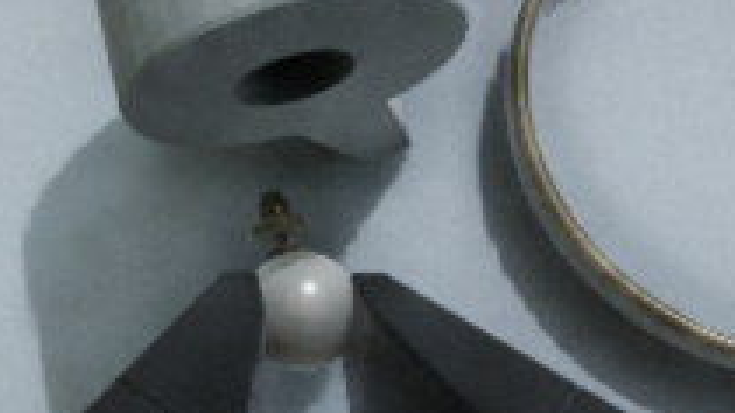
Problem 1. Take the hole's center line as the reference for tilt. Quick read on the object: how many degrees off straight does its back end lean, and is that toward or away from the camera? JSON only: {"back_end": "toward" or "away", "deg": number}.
{"back_end": "toward", "deg": 4}
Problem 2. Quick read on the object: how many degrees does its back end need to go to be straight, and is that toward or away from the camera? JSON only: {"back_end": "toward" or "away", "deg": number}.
{"back_end": "away", "deg": 4}
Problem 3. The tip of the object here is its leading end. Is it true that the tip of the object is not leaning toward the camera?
Yes
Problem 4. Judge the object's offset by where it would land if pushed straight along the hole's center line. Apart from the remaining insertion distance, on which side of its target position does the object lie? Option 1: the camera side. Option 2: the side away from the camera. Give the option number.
2
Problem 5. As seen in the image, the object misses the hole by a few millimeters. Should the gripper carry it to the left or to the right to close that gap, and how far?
To the right, 5.5 mm
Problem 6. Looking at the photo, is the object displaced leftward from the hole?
Yes
